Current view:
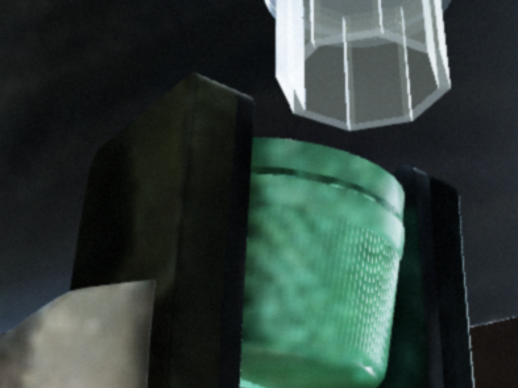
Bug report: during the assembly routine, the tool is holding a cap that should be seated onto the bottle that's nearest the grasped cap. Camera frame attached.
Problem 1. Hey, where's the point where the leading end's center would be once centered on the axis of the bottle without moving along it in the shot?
[369, 167]

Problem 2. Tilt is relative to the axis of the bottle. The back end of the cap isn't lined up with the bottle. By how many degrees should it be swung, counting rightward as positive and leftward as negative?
+9.5°

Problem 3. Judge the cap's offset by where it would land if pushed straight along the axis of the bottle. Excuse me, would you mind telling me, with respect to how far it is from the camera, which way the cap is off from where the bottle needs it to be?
Too far from the camera

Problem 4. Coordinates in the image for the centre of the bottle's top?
[364, 82]

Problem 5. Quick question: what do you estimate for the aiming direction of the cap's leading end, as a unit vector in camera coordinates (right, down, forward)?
[0.13, -0.86, 0.48]

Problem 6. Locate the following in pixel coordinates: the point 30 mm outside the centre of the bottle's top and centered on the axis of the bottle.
[377, 324]

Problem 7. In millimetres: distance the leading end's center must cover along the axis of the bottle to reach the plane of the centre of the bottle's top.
11.6 mm

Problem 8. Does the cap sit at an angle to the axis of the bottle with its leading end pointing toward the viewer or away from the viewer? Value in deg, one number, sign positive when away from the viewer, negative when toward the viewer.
-9.7

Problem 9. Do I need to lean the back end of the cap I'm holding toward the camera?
Yes.

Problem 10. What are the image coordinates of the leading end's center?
[294, 181]

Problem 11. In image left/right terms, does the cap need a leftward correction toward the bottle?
No

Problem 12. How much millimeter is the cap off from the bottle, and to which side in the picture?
8.4 mm to the left

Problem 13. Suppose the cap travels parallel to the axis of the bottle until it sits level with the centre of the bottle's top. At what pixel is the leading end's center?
[293, 97]

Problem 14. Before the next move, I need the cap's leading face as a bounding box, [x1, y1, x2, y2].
[185, 136, 404, 221]

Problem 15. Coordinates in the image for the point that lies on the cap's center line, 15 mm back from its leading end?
[273, 313]
